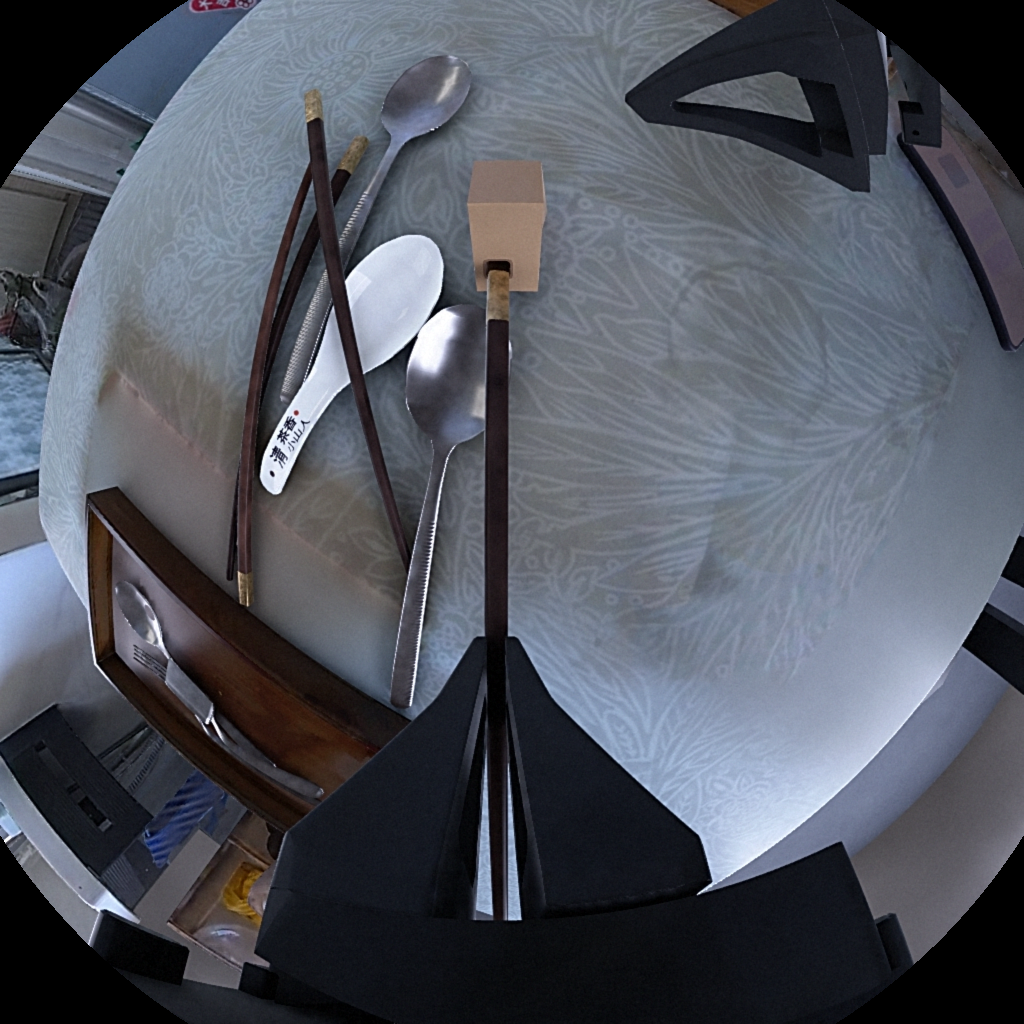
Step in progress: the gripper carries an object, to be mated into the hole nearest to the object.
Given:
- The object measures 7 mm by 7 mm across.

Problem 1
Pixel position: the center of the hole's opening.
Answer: [498, 269]

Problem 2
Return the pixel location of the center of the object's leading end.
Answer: [498, 275]

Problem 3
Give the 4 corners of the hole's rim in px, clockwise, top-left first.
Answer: [484, 260], [510, 260], [510, 277], [486, 277]

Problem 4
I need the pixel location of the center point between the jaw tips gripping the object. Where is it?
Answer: [496, 652]

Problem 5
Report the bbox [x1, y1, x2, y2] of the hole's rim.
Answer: [484, 260, 510, 277]

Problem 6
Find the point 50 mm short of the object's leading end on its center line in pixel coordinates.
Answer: [496, 404]

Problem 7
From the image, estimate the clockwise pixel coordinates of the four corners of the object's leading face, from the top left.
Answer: [489, 267], [510, 269], [506, 282], [486, 280]

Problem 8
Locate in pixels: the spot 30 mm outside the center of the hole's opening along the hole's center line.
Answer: [494, 335]

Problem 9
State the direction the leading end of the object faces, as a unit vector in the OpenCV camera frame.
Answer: [0.00, -0.99, 0.16]

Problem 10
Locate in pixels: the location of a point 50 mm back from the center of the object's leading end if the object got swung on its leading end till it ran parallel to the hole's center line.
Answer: [492, 399]

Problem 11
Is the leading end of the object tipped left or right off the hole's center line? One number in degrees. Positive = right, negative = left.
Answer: -1

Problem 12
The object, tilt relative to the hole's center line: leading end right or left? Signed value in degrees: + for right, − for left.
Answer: -1

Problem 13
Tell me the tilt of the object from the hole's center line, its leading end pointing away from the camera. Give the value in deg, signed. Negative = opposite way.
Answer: -3

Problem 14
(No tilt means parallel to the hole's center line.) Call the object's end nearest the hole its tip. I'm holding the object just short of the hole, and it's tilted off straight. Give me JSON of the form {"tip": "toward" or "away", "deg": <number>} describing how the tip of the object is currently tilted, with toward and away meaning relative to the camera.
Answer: {"tip": "toward", "deg": 3}

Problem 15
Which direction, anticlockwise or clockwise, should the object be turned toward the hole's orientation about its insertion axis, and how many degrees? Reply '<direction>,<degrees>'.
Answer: anticlockwise,10

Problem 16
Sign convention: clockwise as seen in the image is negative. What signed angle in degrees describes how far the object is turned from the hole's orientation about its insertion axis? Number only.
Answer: -10

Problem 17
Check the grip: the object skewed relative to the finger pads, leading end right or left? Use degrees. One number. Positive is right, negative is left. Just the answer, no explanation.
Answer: 0
